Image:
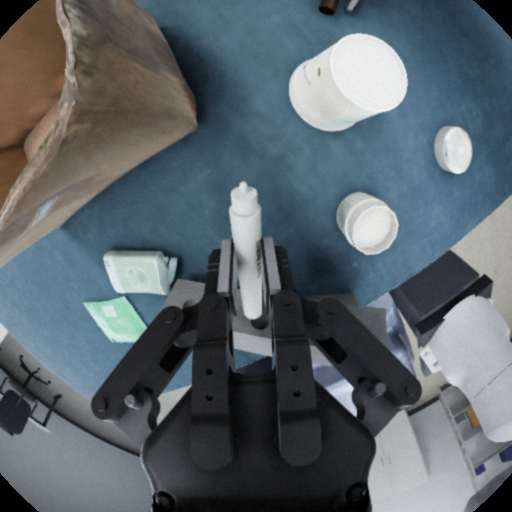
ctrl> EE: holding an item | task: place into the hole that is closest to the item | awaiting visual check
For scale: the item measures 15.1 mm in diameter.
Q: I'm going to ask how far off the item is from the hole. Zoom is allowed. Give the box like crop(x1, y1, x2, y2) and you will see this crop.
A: crop(200, 250, 300, 350)
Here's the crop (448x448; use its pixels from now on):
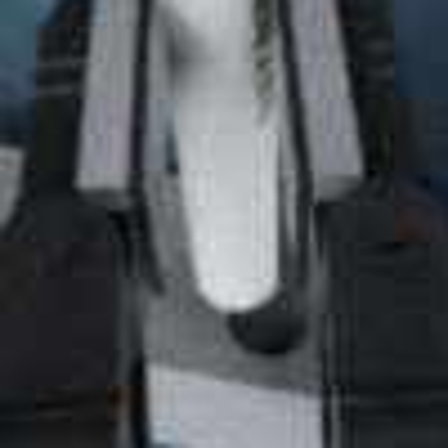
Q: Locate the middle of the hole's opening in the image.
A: [270, 317]
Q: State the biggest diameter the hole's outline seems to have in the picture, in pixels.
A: 88 px
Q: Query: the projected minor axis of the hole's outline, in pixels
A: 76 px
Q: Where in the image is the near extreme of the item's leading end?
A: [246, 310]
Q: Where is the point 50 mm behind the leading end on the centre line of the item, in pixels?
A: [224, 120]
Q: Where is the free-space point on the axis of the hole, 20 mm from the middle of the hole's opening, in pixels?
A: [257, 265]
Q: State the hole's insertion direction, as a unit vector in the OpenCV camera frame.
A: [0.14, 0.68, 0.72]
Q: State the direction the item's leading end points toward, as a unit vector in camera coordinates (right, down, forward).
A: [0.03, 0.65, 0.76]
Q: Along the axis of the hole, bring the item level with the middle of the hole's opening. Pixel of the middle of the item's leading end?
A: [244, 299]
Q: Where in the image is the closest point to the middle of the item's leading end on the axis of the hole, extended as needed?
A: [264, 293]
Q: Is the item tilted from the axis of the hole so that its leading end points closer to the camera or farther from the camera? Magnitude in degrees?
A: farther, 4 degrees
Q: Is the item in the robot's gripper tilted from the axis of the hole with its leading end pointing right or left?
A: left
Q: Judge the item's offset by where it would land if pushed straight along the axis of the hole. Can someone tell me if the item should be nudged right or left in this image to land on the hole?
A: It should be nudged right.
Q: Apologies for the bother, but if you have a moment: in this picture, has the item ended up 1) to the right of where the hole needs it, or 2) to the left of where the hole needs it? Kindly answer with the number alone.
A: 2
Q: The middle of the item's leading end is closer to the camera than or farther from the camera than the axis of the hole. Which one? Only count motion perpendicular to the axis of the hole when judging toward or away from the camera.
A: farther
